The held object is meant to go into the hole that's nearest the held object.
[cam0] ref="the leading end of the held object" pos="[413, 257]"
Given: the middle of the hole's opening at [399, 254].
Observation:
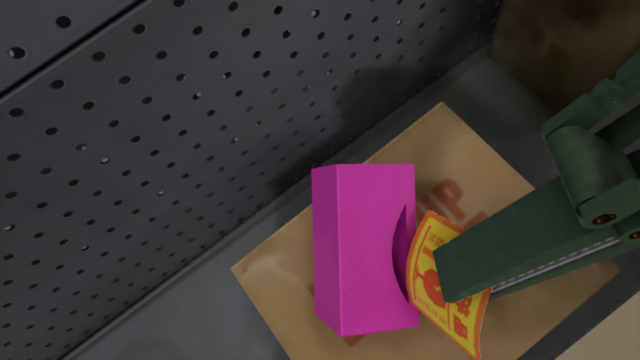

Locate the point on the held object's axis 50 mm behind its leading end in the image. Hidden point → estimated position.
[486, 311]
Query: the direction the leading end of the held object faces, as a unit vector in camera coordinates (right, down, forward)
[-0.41, -0.29, 0.87]
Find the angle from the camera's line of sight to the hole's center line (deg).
29 deg
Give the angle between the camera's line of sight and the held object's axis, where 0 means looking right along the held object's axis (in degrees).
45 deg
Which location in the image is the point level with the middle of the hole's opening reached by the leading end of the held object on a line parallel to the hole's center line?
[398, 253]
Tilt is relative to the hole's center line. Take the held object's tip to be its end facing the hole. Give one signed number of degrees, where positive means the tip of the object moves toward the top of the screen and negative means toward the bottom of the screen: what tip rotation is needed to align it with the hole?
-16
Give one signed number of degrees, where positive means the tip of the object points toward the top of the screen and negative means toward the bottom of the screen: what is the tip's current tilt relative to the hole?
16
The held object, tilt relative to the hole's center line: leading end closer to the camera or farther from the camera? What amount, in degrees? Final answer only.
closer, 13 deg
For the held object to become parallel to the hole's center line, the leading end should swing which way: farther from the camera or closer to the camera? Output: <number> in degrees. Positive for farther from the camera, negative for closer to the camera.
13
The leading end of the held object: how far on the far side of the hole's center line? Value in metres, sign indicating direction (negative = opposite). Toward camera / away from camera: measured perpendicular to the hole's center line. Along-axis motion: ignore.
0.000
